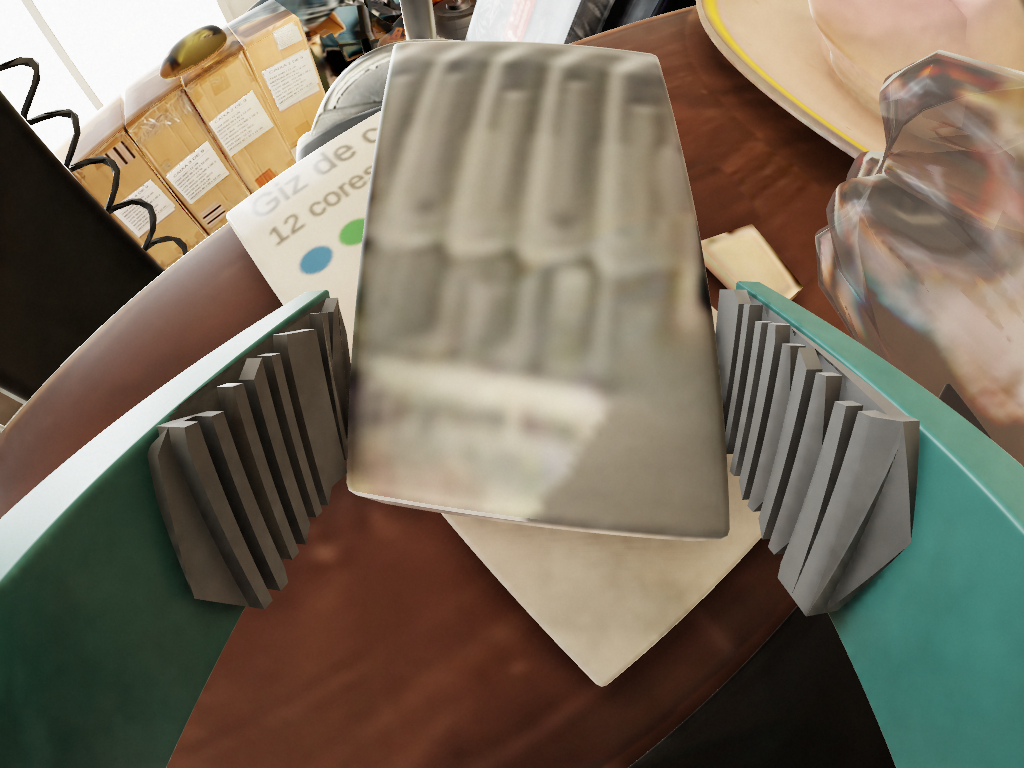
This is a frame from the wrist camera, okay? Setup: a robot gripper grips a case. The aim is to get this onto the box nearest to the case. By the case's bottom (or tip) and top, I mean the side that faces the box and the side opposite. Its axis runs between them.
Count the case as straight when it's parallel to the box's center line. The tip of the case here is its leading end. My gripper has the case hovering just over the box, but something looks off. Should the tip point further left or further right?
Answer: Further left.
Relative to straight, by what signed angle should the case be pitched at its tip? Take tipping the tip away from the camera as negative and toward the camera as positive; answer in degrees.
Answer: +11°
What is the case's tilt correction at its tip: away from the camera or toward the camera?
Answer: The tip needs 11° toward the camera.
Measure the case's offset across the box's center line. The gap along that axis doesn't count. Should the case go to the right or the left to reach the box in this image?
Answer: The left
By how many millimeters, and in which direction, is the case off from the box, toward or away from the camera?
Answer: 13.1 mm toward the camera
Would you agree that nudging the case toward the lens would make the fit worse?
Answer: Yes
